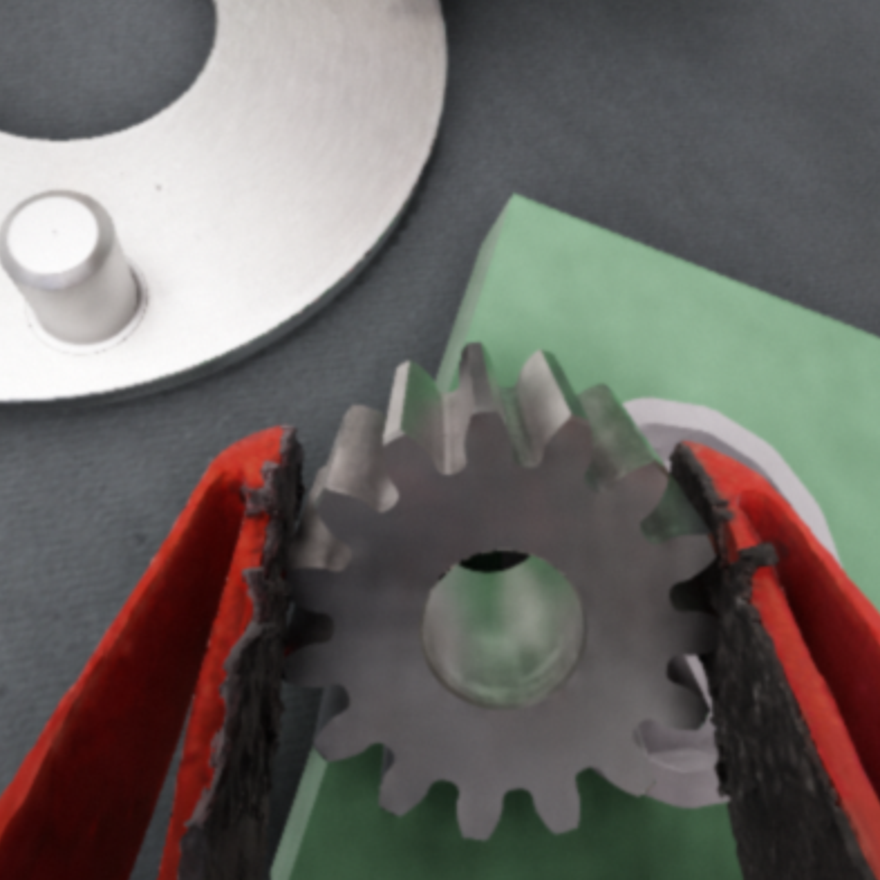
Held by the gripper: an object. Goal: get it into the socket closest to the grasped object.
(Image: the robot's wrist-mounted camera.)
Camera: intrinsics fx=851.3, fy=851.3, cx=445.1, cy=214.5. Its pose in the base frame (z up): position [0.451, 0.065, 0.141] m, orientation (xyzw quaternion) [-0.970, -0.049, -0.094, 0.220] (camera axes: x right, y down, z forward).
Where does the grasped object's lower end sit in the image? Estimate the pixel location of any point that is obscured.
(488, 512)
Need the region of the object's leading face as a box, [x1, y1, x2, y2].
[316, 341, 659, 675]
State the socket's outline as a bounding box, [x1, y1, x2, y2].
[529, 423, 824, 770]
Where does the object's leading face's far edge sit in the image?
(661, 501)
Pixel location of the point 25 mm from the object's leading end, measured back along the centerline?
(503, 628)
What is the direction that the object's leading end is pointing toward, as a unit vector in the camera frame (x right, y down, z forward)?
[-0.01, -0.09, 1.00]
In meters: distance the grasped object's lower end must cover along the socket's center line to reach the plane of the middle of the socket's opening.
0.0119 m
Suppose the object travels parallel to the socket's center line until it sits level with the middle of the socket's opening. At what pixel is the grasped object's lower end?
(466, 521)
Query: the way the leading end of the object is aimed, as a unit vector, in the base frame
[0.14, 0.51, -0.85]
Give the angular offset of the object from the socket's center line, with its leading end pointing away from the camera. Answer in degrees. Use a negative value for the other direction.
17
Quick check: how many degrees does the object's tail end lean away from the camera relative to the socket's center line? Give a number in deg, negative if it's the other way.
-17
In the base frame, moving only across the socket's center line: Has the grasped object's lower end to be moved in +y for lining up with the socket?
No
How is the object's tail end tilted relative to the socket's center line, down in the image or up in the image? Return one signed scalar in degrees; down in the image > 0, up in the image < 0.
28
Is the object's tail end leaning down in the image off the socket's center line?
Yes
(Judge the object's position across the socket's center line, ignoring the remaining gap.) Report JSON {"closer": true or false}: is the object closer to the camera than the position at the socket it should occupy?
{"closer": true}
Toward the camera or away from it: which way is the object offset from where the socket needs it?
Toward
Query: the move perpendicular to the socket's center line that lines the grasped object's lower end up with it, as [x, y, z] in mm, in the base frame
[30.5, -5.8, 0.0]
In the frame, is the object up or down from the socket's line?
It's up from the line in the frame.
